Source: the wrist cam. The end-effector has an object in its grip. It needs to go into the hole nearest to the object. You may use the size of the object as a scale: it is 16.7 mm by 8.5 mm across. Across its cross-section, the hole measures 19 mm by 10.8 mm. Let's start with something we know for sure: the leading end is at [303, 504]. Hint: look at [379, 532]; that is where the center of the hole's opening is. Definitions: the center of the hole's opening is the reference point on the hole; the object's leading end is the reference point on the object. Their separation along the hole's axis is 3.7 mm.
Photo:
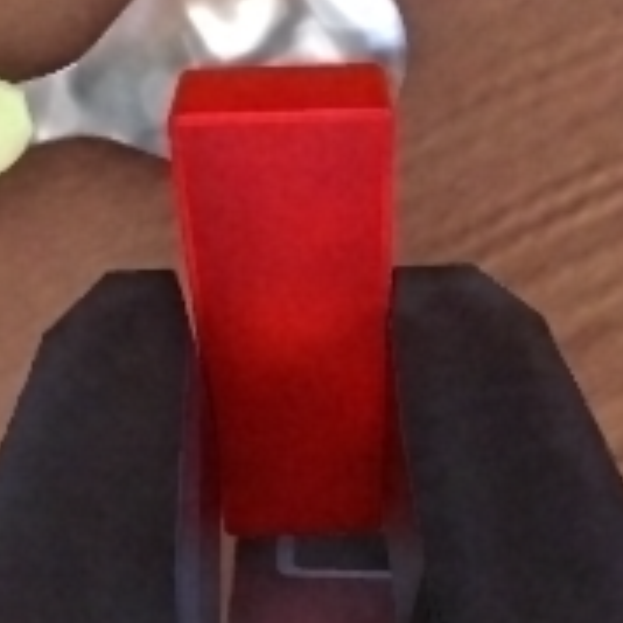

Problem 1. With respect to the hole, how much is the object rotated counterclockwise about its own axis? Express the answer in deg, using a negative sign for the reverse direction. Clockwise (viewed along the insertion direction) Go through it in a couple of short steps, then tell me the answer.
Across its leading end, its midline runs from [226, 507] to [381, 502]
Matched to the hole, that would run from [226, 506] to [381, 503]
So it's rolled about 1° counterclockwise
So: 1
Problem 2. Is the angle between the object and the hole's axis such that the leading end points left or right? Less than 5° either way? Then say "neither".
neither
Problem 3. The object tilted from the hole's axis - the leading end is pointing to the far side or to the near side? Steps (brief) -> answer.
If it were straight, the object would be seen about 45° from end-on
It's seen about 38° from end-on
Its tail end leans 45 - 38 = 7° to the near side, so its leading end points to the far side
So: far side
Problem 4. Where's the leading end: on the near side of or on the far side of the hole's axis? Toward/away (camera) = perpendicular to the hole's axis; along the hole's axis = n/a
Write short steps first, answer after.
Leading end at [303, 504], hole at [379, 532]
Gap along the axis ≈ 3.7 mm
Pushed straight in, it lands at [302, 529]
Its miss has a component of 5.3 px to the near side
Scale that way ≈ 6.84 px/mm
Offset = 5.3 / 6.84 = 0.8 mm
So: near side
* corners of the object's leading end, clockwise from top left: [229, 476], [378, 471], [384, 535], [223, 540]
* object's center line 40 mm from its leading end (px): [287, 186]
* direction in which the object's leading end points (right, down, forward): [0.02, 0.80, 0.60]
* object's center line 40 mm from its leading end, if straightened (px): [325, 159]
